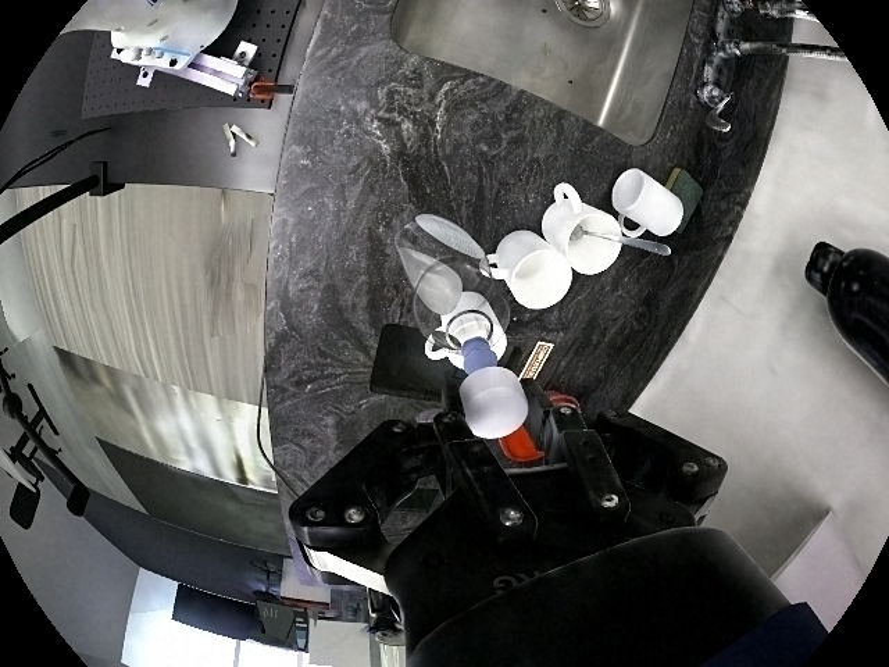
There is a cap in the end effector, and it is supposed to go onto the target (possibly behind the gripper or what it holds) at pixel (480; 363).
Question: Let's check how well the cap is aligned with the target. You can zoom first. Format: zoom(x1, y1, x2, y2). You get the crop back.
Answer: zoom(410, 310, 550, 450)
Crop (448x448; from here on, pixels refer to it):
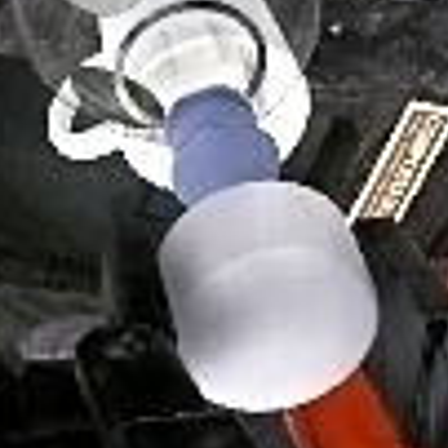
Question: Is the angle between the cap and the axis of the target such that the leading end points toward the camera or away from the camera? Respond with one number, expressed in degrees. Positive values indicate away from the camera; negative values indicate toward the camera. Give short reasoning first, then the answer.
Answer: If it were straight, the cap would be seen about 46° from end-on
It's seen about 39° from end-on
Its back end leans 46 - 39 = 7° toward the camera, so its leading end points away from the camera
Answer: 7
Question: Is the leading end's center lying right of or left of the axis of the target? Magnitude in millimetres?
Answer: Left, 0.2 mm
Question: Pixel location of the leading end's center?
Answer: (255, 265)
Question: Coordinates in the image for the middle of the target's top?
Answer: (226, 171)
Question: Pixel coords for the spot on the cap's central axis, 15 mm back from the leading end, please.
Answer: (274, 326)
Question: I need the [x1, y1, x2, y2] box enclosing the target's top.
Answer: [170, 125, 282, 215]
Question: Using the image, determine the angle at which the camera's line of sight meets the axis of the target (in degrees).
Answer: 41 degrees
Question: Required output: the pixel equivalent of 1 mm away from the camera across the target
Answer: 4.2
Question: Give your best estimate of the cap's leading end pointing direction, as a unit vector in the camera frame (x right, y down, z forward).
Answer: [-0.08, -0.46, 0.89]
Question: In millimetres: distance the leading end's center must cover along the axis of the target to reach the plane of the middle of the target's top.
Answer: 28.0 mm
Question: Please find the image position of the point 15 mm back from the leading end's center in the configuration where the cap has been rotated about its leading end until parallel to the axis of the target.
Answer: (277, 334)
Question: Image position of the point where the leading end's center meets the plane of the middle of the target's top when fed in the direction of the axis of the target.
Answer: (220, 156)
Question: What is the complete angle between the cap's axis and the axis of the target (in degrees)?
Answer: 7 degrees
